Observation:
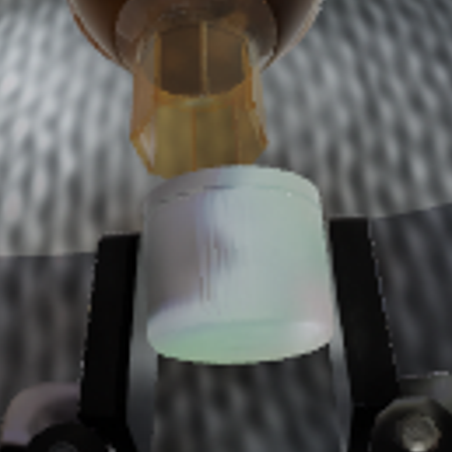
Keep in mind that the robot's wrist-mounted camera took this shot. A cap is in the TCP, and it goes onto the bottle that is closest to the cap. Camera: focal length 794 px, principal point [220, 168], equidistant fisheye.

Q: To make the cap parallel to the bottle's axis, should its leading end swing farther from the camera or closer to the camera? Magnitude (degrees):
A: farther, 18°
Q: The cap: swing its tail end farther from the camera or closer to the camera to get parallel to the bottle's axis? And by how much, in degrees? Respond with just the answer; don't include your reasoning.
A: closer, 18°
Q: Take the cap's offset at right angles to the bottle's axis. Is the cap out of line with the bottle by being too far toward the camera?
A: Yes
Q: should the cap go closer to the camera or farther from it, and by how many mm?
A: farther from the camera, 1.8 mm
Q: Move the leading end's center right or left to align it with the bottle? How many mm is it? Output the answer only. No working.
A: left, 5.4 mm
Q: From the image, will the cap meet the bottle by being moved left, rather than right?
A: Yes
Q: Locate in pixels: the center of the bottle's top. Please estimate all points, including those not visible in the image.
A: [199, 142]
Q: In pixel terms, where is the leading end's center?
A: [231, 204]
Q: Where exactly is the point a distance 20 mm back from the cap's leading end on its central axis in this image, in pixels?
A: [235, 318]
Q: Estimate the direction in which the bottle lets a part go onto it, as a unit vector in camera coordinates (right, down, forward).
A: [-0.03, -0.73, 0.68]
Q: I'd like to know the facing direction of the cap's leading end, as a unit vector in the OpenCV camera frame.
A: [-0.03, -0.90, 0.43]
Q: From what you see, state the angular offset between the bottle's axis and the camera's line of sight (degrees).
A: 45°
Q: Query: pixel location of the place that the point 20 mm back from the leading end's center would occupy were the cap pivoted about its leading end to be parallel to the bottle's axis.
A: [235, 302]
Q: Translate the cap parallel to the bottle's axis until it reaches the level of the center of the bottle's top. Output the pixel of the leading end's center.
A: [227, 134]
